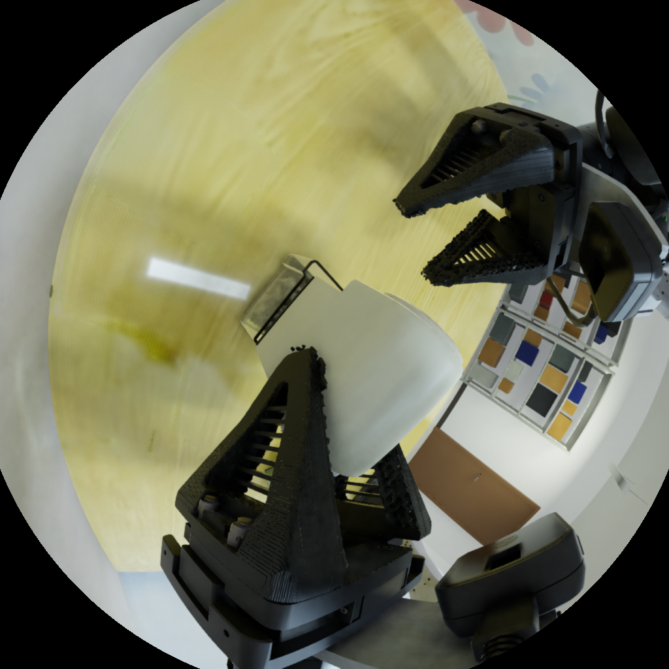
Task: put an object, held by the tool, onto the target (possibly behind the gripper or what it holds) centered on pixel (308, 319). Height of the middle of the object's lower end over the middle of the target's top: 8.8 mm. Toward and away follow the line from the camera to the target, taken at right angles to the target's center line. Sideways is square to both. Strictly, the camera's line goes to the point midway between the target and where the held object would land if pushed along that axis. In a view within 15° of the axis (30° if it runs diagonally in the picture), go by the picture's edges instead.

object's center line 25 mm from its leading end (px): (333, 356)
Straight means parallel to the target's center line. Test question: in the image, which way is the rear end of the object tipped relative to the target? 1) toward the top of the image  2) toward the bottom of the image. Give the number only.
2
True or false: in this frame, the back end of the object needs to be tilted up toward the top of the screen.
True
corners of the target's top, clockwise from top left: (315, 257), (357, 304), (303, 371), (248, 339)
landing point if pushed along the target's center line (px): (306, 326)
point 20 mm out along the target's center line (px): (326, 334)
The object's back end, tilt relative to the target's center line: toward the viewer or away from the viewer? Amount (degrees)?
5.9° toward
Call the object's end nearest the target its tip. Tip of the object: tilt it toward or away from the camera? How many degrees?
Toward, 5.9°
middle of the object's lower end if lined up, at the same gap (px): (315, 325)
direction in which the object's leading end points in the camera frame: [-0.45, -0.45, 0.77]
